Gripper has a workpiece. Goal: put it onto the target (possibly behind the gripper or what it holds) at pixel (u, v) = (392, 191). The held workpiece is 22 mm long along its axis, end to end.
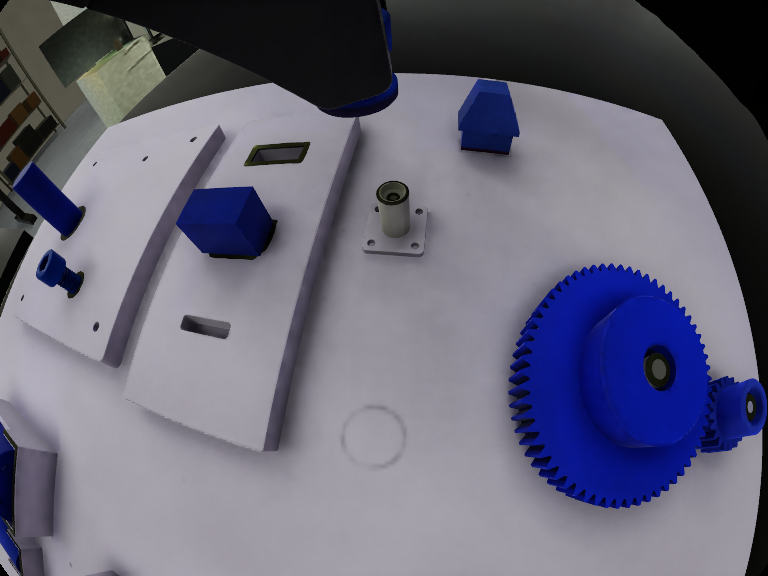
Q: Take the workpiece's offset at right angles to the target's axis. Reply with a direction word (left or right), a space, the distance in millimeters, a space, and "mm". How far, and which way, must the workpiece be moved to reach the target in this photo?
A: right 4.6 mm
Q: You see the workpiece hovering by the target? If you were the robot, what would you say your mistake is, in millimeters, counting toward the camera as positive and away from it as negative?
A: +5.8 mm
